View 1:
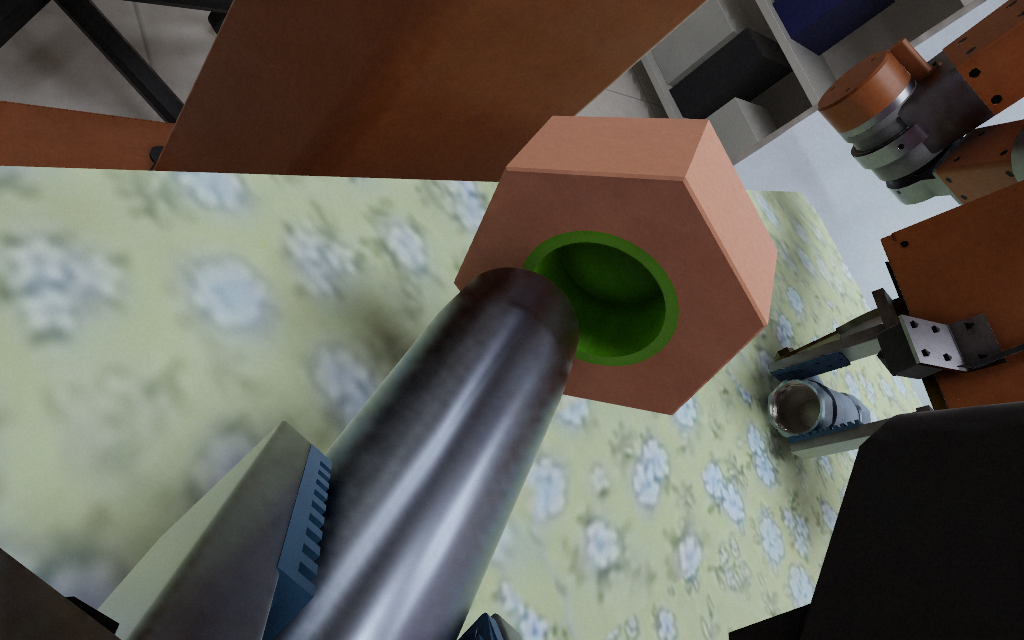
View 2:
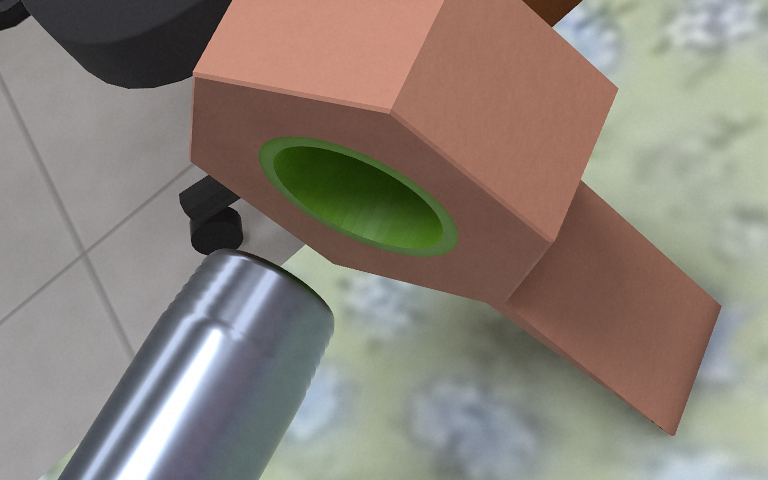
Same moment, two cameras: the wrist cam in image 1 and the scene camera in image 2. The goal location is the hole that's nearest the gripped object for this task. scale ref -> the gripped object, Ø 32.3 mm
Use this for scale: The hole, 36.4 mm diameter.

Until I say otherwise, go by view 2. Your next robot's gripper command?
Tilt the gripped object's back end 4.1° right and 2.5° away from the camera, pivoting on its leading end. Shift the gripped object 7.1 mm right and 12.6 mm toward the camera. Then push it straight in.
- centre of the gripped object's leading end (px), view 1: (520, 319)
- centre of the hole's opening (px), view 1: (595, 303)
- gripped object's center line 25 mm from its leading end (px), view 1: (481, 383)
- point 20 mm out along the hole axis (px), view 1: (572, 350)
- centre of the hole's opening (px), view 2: (357, 199)
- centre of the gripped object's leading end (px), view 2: (272, 290)
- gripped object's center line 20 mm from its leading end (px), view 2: (222, 374)
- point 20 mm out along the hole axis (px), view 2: (315, 286)
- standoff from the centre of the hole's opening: 20.6 mm
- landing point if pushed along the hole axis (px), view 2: (315, 204)
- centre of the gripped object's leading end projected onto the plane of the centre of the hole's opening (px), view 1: (549, 272)
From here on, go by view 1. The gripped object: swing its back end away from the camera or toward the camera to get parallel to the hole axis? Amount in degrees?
4.8° away
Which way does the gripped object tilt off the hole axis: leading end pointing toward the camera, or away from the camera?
away
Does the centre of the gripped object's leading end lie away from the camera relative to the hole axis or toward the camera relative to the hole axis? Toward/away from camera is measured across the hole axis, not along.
toward
